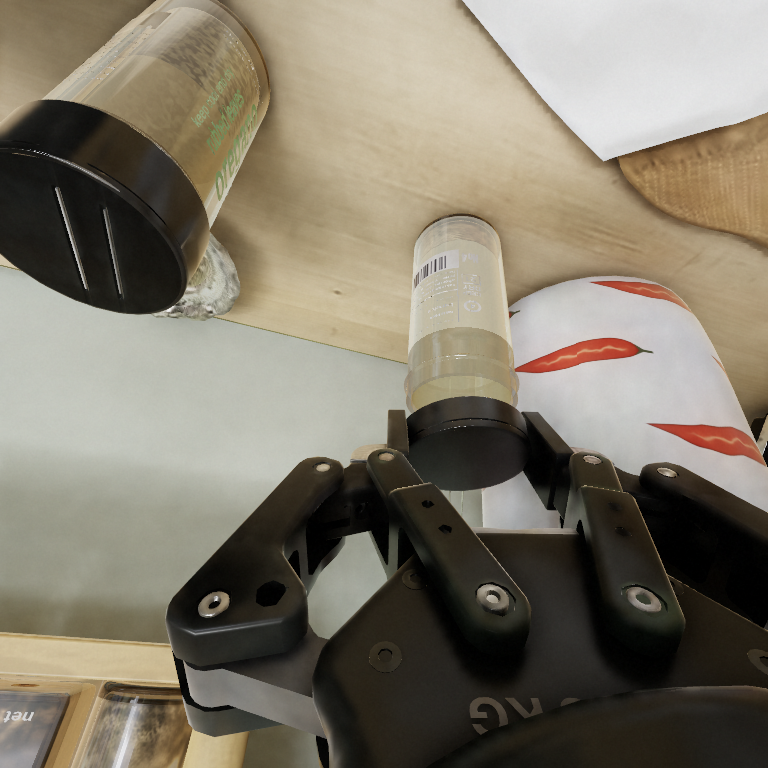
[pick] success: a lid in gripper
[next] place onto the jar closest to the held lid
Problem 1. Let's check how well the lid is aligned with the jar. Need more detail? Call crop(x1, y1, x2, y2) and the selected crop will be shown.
crop(360, 310, 570, 520)
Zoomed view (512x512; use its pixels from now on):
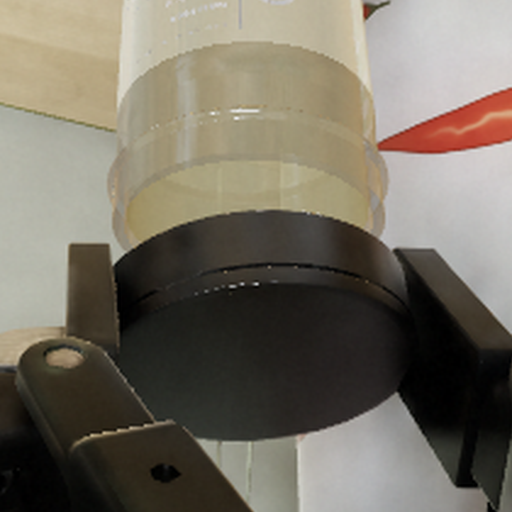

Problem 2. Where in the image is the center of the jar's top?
(245, 228)

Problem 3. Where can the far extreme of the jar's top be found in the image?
(246, 289)

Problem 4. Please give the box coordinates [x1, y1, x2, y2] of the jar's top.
[110, 152, 383, 289]

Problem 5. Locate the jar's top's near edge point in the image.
(243, 151)

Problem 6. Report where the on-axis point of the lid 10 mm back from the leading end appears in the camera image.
(253, 356)

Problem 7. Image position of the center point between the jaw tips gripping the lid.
(241, 292)

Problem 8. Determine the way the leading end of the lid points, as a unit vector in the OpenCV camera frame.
[0.01, -0.76, 0.65]

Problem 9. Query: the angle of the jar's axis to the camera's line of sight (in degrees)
60°

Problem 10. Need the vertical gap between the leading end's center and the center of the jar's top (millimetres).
12.5 mm

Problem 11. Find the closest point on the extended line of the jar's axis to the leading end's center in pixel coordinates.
(247, 294)

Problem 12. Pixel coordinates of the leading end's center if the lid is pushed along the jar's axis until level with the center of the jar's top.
(244, 238)

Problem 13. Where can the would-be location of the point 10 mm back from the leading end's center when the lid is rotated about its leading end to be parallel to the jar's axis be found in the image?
(247, 359)

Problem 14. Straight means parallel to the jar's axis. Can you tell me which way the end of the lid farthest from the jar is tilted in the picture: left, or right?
Right

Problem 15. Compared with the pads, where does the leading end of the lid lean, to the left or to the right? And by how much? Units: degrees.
0°

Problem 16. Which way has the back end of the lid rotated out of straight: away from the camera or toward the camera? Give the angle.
Toward the camera, 7°

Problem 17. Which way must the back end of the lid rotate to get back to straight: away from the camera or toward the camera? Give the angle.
Away from the camera, 7°

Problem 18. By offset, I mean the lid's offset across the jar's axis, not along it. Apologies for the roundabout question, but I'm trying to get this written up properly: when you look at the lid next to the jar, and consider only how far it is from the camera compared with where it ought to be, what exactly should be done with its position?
Move it closer to the camera

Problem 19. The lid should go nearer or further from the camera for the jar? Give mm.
Nearer, 3.4 mm.
